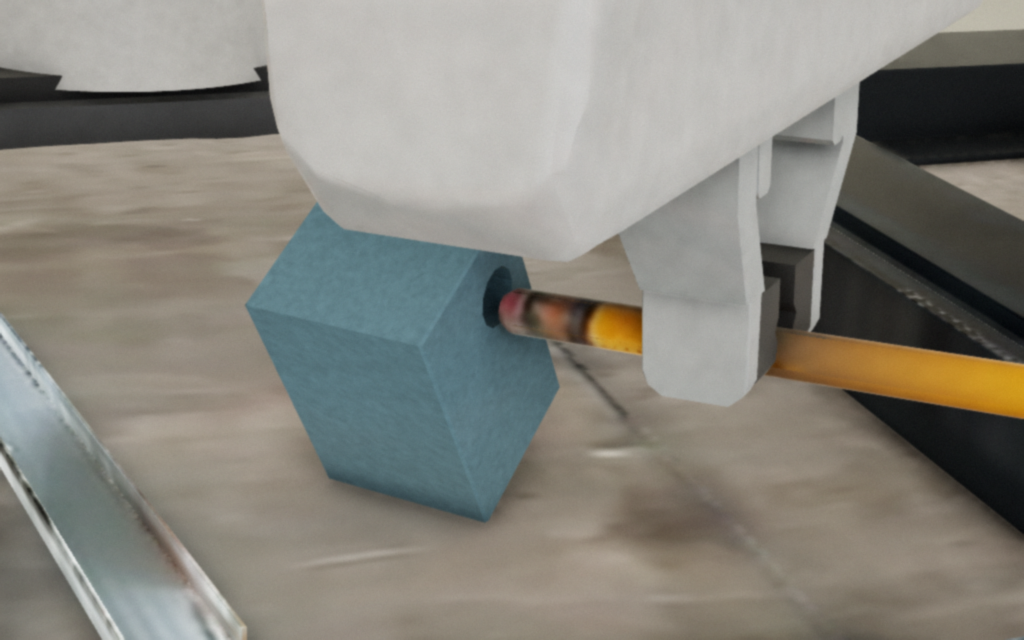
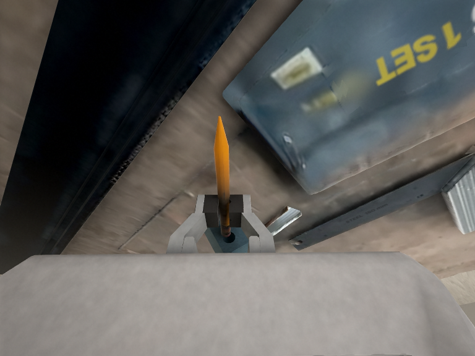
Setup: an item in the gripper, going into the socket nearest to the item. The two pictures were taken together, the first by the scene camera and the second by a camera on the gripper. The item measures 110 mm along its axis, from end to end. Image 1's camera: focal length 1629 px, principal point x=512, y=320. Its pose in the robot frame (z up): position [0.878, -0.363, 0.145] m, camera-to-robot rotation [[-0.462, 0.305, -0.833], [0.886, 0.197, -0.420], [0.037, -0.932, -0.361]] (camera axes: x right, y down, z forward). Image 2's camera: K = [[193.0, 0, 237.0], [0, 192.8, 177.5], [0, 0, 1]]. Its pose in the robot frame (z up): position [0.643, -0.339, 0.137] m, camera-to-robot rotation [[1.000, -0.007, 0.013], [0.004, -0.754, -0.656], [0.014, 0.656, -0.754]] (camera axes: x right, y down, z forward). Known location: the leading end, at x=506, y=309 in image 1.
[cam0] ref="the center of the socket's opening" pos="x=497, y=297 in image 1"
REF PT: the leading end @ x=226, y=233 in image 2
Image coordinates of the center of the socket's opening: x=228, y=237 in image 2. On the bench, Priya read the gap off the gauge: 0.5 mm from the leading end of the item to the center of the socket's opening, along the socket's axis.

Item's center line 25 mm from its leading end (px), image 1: x=634, y=329
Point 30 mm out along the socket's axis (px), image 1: x=653, y=330
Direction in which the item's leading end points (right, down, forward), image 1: [-0.88, -0.14, 0.45]
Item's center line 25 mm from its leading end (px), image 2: x=225, y=217
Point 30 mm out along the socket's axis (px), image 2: x=227, y=215
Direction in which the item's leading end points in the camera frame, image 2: [-0.01, 0.71, 0.70]
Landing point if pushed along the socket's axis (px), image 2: x=226, y=234
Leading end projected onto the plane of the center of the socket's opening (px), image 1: x=503, y=308
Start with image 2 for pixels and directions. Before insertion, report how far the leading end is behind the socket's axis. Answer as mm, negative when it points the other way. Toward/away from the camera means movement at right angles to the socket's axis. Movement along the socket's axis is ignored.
3.2
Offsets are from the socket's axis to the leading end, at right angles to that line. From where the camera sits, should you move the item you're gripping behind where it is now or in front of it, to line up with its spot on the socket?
In front
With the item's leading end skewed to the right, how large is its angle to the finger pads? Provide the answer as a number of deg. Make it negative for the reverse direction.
0
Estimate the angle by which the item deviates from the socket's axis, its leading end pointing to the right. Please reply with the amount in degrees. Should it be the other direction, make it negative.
0
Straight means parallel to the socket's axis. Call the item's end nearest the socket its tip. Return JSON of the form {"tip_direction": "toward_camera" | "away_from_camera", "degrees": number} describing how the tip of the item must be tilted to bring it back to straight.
{"tip_direction": "toward_camera", "degrees": 4}
